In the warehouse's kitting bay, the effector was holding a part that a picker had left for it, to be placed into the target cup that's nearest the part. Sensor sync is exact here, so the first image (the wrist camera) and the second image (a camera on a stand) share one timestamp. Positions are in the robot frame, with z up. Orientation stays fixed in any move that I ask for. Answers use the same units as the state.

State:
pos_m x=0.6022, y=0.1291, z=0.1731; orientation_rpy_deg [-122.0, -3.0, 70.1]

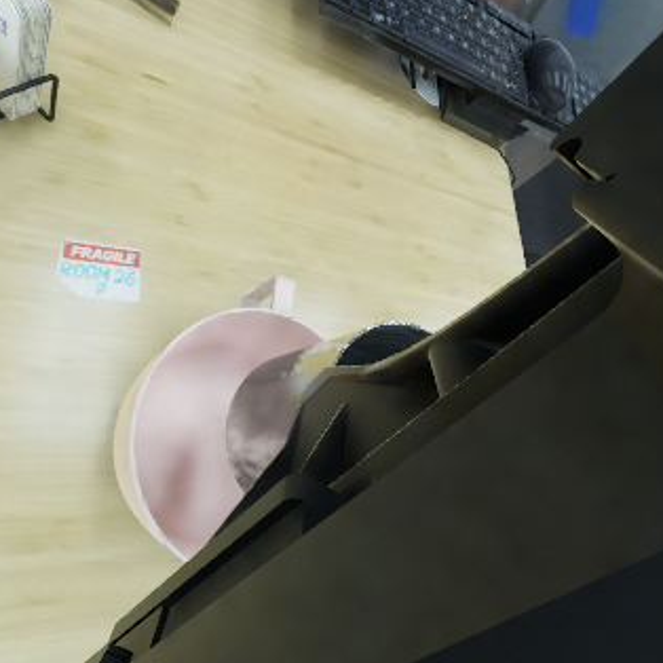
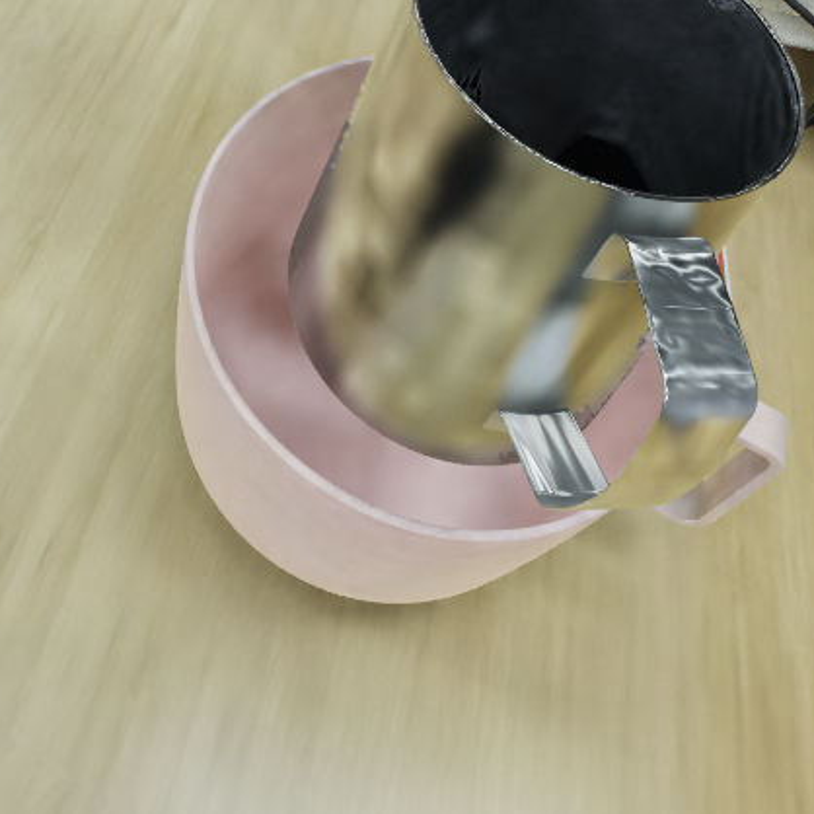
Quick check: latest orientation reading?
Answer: [-122.0, -3.0, 70.1]
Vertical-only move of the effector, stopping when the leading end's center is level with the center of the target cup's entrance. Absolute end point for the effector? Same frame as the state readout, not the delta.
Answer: x=0.6022, y=0.1291, z=0.1676
